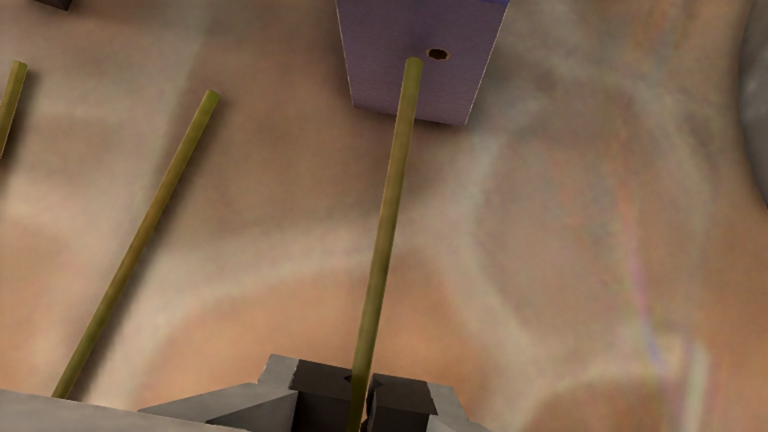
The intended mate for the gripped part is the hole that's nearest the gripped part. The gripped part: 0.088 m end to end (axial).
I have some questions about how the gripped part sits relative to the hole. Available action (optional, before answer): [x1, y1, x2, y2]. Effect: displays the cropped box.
[310, 0, 520, 210]
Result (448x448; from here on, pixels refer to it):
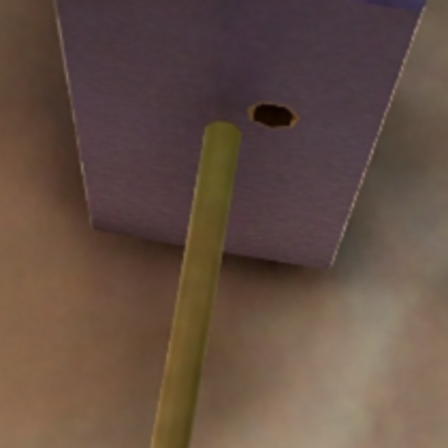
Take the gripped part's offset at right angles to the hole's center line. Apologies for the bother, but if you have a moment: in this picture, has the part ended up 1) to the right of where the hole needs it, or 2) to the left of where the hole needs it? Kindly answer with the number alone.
2
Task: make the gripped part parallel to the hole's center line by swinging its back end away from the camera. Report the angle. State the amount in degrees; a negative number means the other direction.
5
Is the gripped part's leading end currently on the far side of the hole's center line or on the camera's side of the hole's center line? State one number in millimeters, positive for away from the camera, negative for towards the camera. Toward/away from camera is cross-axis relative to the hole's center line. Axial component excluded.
-1
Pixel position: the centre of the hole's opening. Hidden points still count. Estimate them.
(272, 115)
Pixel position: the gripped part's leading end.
(223, 130)
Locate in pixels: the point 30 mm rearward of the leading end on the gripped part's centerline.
(175, 398)
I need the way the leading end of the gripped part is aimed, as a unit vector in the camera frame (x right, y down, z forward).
[0.17, -0.94, 0.29]
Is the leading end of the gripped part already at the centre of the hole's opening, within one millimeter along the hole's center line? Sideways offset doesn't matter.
no
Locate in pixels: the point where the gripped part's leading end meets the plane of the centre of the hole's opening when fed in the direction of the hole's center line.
(228, 105)
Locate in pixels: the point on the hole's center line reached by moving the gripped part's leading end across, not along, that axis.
(268, 141)
